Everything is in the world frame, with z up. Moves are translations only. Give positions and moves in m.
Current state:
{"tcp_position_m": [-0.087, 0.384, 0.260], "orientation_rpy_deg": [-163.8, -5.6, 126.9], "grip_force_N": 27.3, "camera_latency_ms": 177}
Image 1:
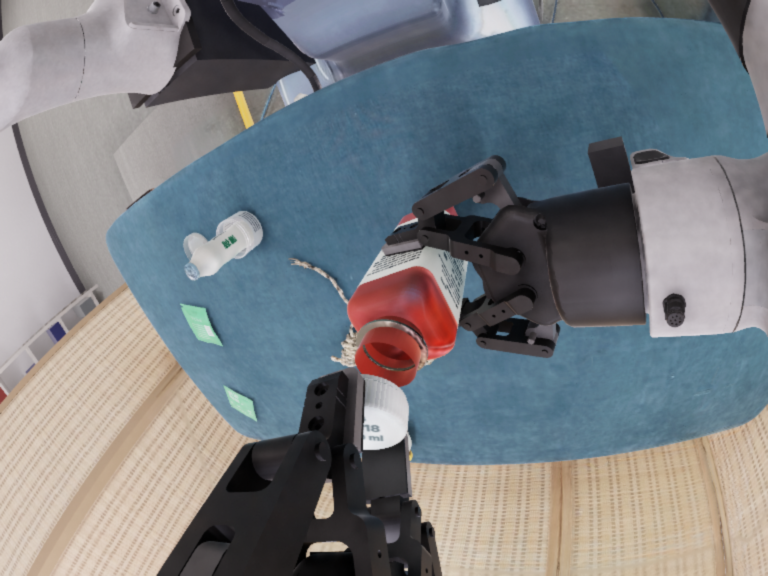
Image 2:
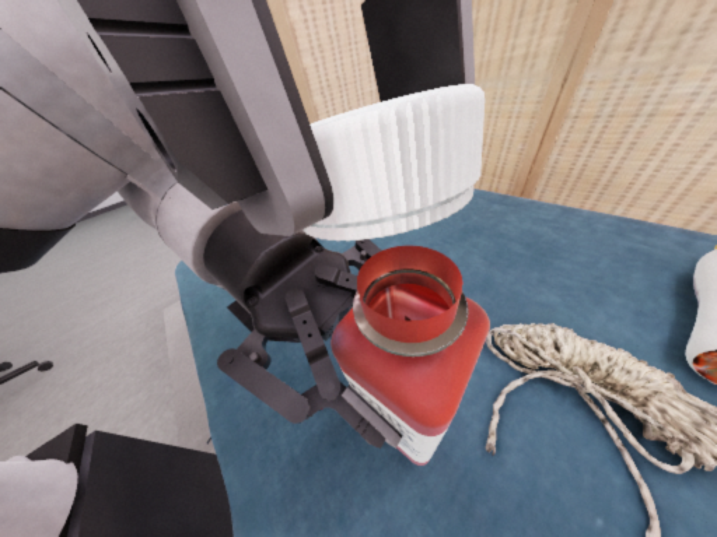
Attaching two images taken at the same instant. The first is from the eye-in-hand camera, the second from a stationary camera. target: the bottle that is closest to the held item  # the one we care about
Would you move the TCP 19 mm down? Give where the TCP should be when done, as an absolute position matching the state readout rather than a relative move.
[-0.087, 0.384, 0.241]
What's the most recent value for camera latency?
177 ms
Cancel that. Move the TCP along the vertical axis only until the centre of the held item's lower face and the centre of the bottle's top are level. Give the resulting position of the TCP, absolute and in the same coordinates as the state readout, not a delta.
[-0.087, 0.384, 0.217]
